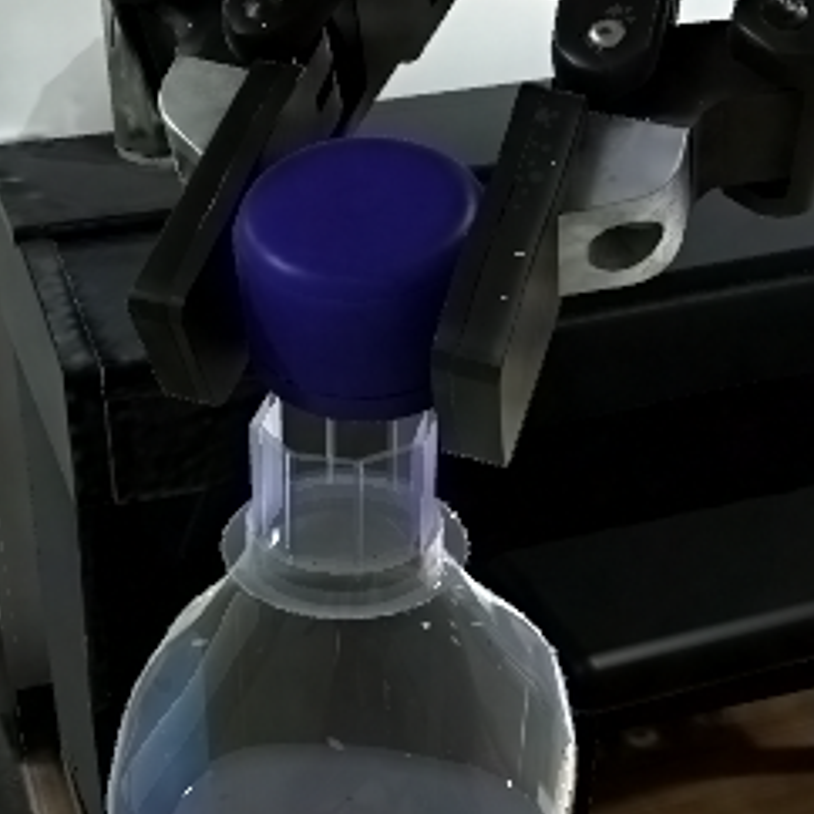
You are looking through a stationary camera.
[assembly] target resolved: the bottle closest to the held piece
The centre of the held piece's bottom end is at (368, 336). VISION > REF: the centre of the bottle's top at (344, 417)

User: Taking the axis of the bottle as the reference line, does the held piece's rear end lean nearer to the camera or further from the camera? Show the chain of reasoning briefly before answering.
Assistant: If it were straight, the held piece would be seen about 64° from end-on
It's seen about 47° from end-on
Its rear end leans 64 - 47 = 17° nearer to the camera, so its leading end points further from the camera
Answer: nearer
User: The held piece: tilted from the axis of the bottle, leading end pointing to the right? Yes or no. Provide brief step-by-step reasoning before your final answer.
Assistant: Leading end at (368, 336)
20 mm back along its center line: (361, 204)
If it were straight, that would be at (370, 178)
The difference has a component of 9.0 px to the left
At about 8.95 px/mm, that's 9.0 / 8.95 = 1.0 mm
Its rear end leans asin(1.0 / 20) = 3° that way, so its leading end points to the right
Answer: yes
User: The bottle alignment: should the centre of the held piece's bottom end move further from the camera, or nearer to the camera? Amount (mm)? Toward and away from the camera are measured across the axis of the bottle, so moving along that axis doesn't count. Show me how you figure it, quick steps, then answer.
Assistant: Leading end at (368, 336), bottle at (344, 417)
Gap along the axis ≈ 12.7 mm
Pushed straight on, it lands at (367, 427)
Its miss has a component of 10.4 px nearer to the camera
Scale that way ≈ 3.91 px/mm
Offset = 10.4 / 3.91 = 2.7 mm
Answer: 2.7 mm further
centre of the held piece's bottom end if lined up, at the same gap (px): (344, 326)
